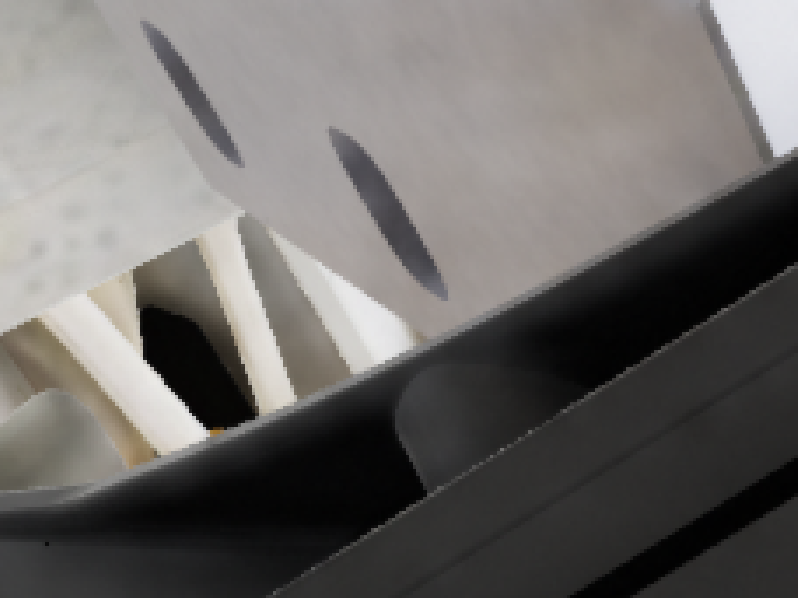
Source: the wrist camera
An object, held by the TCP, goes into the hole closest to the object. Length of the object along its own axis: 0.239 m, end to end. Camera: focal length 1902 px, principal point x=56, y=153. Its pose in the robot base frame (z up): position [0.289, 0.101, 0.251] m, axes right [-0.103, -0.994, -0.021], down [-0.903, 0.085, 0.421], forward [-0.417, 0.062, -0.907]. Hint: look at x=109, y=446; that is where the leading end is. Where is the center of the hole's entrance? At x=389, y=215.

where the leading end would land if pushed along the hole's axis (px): x=405, y=205
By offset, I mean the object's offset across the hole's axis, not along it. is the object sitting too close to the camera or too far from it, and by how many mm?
too close to the camera, 6.9 mm
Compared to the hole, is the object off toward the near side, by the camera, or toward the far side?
Toward the near side, 6.9 mm.
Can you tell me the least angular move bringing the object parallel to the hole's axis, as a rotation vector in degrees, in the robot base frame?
[-7, -4, 2]
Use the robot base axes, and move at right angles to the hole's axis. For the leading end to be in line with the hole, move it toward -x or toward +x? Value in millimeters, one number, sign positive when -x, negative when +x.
3.8
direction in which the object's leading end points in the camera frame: [0.75, -0.61, 0.27]
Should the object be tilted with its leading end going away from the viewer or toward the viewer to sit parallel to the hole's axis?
toward
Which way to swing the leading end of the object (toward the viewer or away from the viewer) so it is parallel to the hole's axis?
toward
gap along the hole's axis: 35.4 mm
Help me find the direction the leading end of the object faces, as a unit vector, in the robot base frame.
[0.36, -0.78, -0.52]
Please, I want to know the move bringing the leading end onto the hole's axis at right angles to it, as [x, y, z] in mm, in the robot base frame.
[-3.8, 0.9, -5.7]
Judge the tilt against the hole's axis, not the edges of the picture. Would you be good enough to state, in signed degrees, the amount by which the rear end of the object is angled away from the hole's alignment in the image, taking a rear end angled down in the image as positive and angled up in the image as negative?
+2°
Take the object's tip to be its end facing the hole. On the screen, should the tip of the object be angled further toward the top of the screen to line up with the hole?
No
